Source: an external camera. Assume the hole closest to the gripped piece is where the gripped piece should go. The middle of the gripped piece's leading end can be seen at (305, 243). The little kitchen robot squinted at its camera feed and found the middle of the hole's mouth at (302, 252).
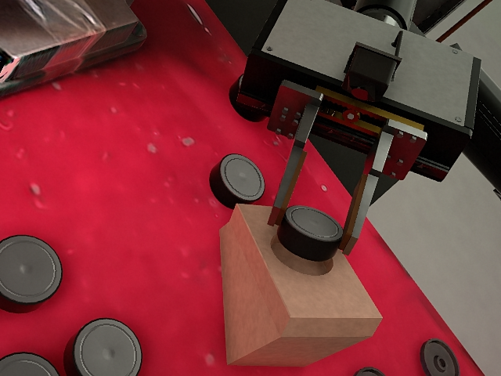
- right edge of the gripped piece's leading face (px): (334, 256)
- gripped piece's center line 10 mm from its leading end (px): (311, 228)
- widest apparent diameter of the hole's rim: 67 px
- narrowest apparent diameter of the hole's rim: 37 px
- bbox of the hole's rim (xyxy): [270, 231, 333, 275]
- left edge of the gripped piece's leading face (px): (276, 230)
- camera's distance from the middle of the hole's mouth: 36.0 cm
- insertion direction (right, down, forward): [-0.32, 0.81, 0.50]
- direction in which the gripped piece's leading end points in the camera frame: [-0.31, 0.85, 0.43]
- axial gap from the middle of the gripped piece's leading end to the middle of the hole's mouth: 6.4 mm
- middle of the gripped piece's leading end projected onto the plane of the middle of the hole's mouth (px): (301, 252)

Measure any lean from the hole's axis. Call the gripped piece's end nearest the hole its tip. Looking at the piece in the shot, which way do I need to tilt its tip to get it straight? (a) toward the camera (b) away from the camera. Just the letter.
b

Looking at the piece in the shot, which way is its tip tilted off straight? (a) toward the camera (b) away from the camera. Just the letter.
a
